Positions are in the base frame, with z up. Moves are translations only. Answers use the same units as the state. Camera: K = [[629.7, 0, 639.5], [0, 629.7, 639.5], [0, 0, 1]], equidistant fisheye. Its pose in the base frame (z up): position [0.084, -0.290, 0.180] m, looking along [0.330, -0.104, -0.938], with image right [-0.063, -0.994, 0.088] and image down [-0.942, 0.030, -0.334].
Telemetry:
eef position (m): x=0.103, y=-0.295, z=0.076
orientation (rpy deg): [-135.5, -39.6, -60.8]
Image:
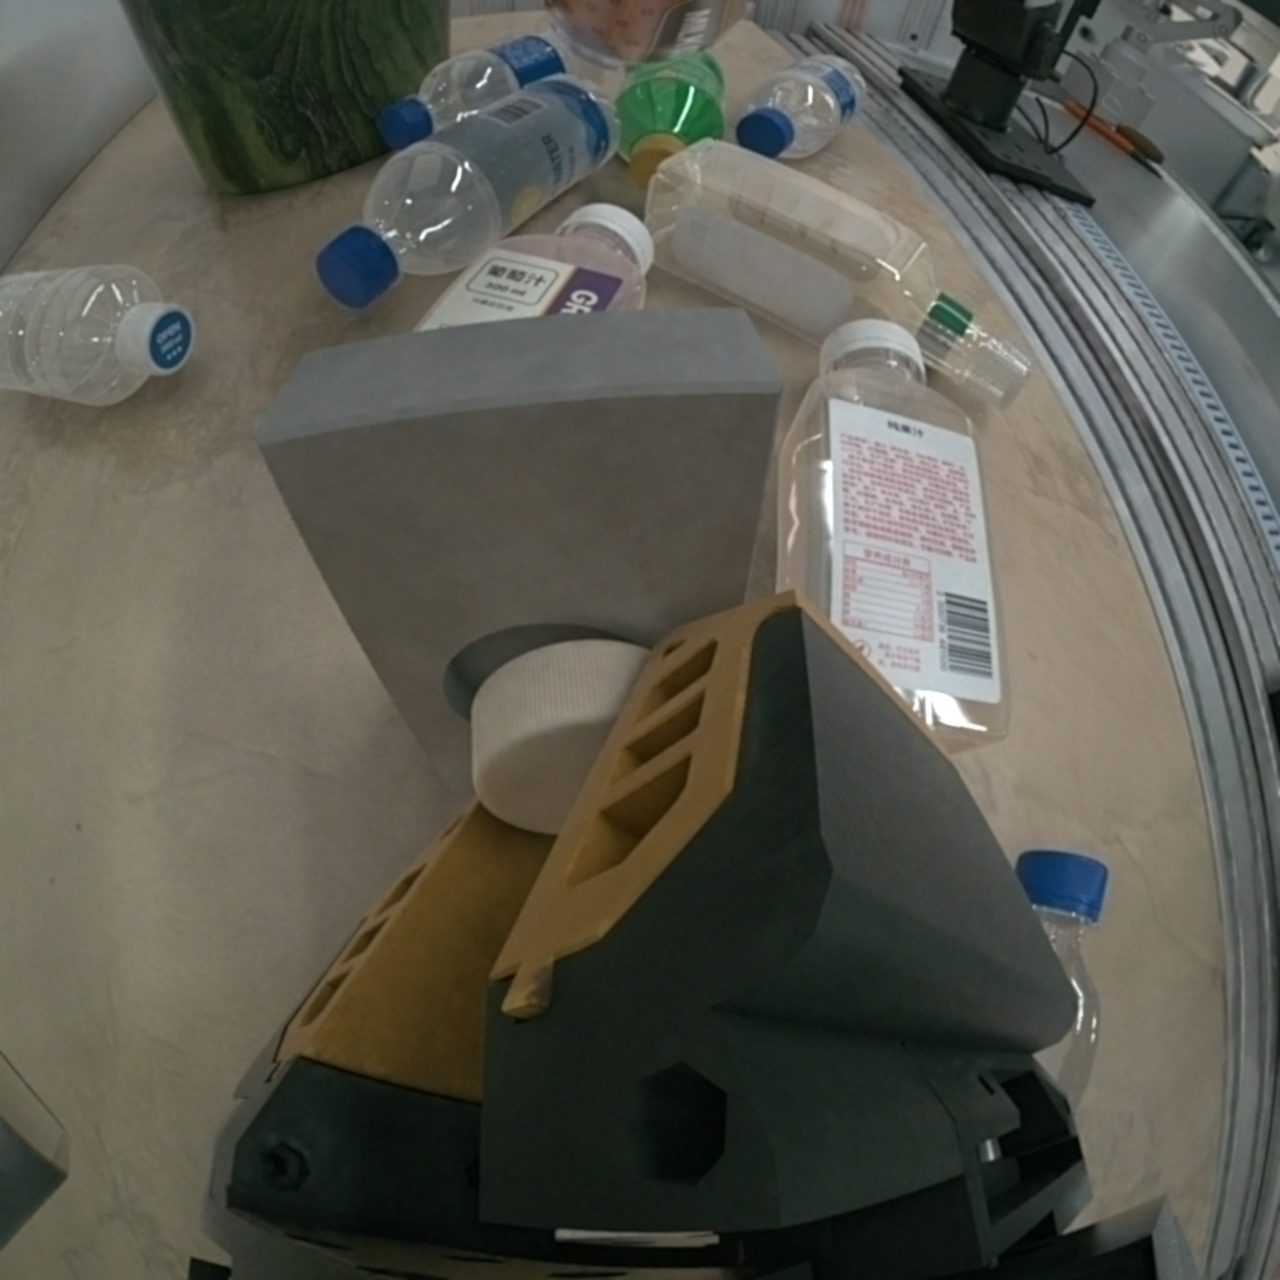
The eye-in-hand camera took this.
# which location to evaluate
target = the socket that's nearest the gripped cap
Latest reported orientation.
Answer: [-135.5, -39.6, -60.8]
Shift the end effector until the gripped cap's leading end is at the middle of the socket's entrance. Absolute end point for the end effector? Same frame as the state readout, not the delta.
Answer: x=0.107, y=-0.290, z=0.075
